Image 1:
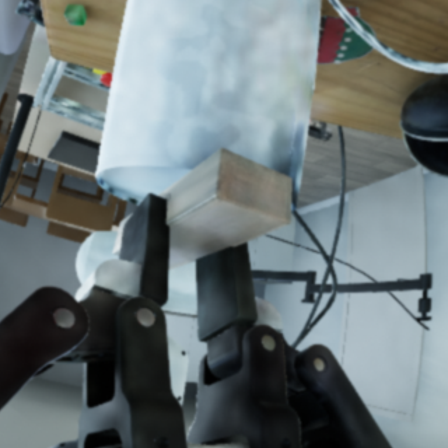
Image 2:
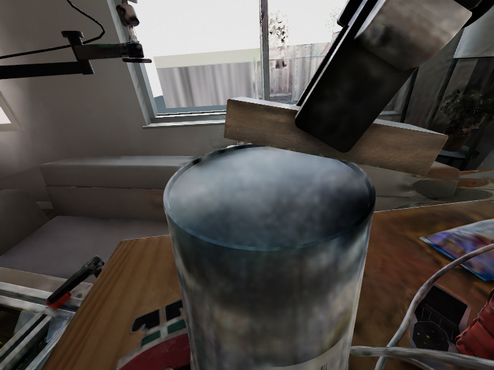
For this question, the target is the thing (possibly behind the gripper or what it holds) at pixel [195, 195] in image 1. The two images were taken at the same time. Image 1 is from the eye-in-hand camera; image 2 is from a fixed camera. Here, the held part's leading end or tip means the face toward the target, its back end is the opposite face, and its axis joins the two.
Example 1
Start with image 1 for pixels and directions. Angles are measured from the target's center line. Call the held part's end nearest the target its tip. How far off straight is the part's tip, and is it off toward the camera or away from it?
12°, away from the camera
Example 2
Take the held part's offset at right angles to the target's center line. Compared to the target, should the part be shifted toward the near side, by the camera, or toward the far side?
Toward the far side, 24 mm.
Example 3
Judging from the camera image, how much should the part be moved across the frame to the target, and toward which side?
1 mm toward the right
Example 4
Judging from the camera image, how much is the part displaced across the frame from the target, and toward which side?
1 mm toward the left
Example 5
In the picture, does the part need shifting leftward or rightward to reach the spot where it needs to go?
It needs shifting rightward.
